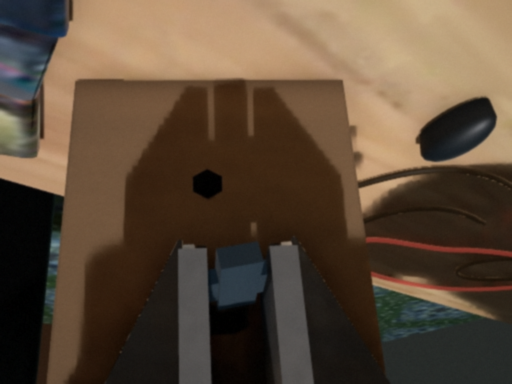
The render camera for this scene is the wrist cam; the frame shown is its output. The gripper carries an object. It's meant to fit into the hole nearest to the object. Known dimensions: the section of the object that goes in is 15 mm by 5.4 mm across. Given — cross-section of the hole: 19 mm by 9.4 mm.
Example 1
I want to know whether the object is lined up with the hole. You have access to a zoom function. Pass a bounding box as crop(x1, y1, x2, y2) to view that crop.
crop(100, 144, 340, 384)
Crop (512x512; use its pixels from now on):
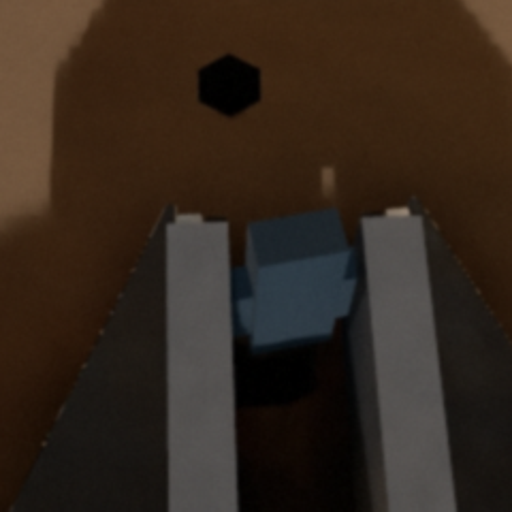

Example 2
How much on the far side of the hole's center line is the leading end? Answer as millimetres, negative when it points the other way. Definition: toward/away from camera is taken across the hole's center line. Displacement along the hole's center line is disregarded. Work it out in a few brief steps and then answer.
Leading end at (286, 326), hole at (235, 367)
Gap along the axis ≈ 8.5 mm
Pushed straight in, it lands at (284, 346)
Its miss has a component of 23.2 px away from the camera
Scale that way ≈ 8.33 px/mm
Offset = 23.2 / 8.33 = 2.8 mm
So: 2.8

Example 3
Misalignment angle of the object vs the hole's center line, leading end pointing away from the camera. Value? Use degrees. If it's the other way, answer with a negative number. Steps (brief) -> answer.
Leading end at (286, 326)
20 mm back along its center line: (295, 250)
If it were straight, that would be at (294, 268)
The difference has a component of 18.3 px away from the camera
At about 9.56 px/mm, that's 18.3 / 9.56 = 1.9 mm
Its back end leans asin(1.9 / 20) = 5° that way, so its leading end points towards the camera
So: -5

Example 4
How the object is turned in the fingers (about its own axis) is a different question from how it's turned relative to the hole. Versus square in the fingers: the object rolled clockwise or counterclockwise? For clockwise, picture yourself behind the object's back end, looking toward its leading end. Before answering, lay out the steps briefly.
Across its leading end, its midline runs from (247, 333) to (325, 318)
Square in the fingers, that would run from (246, 327) to (326, 324)
So it's rolled about 9° counterclockwise
So: counterclockwise

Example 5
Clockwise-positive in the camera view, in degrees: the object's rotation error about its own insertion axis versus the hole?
-10°

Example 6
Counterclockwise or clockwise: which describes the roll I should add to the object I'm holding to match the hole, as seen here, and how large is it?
Clockwise, 10°.

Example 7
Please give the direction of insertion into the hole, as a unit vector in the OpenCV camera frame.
[-0.07, 0.44, 0.89]

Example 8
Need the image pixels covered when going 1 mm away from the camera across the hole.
8.4

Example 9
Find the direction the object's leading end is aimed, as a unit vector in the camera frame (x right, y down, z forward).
[-0.07, 0.53, 0.85]

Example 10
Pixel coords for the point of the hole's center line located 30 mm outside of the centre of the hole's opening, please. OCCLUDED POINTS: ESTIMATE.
(235, 286)

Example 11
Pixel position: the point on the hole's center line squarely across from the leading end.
(235, 347)
